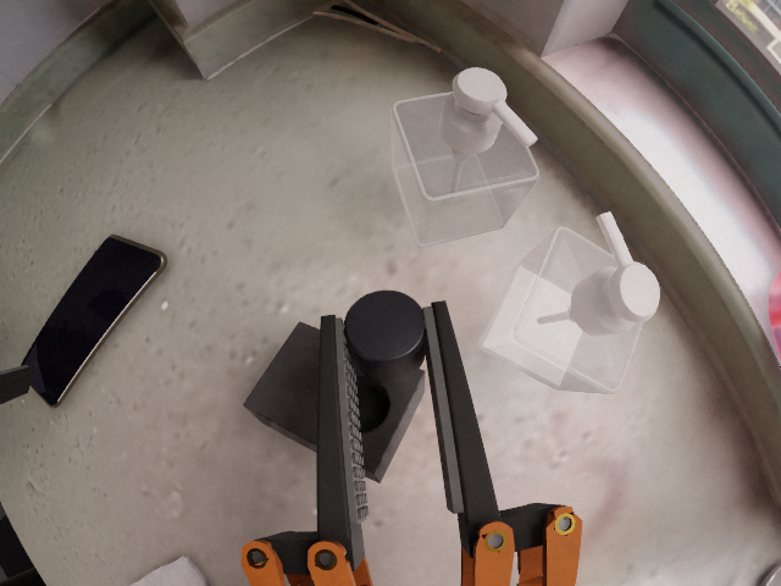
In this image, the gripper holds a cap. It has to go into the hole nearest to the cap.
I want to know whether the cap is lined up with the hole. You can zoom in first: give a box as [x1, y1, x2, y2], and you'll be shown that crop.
[260, 290, 500, 530]
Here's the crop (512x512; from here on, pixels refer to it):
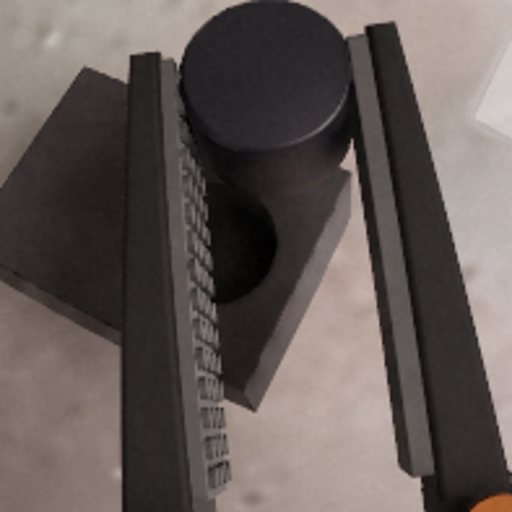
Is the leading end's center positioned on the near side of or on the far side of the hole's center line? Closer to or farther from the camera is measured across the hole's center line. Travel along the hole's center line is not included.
Far side
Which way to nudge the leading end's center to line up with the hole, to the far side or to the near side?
Near side
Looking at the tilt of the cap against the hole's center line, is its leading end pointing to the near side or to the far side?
Far side
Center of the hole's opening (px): [210, 242]
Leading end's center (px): [274, 124]
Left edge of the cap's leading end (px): [197, 144]
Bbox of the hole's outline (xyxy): [145, 182, 277, 305]
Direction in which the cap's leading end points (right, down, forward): [0.06, 0.56, 0.83]
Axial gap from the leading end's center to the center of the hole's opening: 36 mm
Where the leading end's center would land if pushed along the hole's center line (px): [287, 211]
